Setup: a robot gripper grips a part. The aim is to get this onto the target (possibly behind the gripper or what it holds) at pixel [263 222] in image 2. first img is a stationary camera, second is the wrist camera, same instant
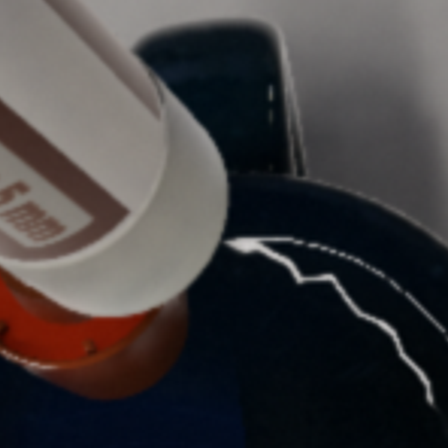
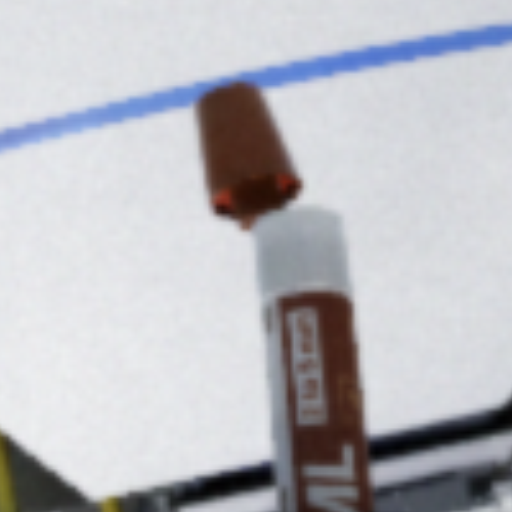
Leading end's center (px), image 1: (120, 206)
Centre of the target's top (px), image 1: (49, 236)
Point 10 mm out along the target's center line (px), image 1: (21, 197)
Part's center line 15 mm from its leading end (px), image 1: (52, 148)
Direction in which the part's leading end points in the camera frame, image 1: [0.26, 0.30, 0.92]
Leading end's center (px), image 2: (297, 224)
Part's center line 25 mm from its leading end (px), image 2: (311, 348)
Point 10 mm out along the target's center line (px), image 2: (276, 269)
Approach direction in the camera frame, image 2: [-0.20, -0.95, 0.23]
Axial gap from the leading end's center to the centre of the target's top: 2 mm
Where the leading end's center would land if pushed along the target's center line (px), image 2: (294, 214)
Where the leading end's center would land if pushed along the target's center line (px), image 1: (125, 214)
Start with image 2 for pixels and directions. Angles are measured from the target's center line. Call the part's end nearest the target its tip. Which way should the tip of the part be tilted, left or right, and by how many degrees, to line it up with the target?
Left, 9 degrees
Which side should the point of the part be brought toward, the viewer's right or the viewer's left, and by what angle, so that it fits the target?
The viewer's left, 9°
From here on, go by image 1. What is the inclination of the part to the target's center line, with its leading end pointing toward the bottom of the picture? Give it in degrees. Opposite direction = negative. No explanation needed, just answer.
-1
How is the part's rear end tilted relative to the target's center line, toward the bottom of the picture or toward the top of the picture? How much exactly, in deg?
1° down
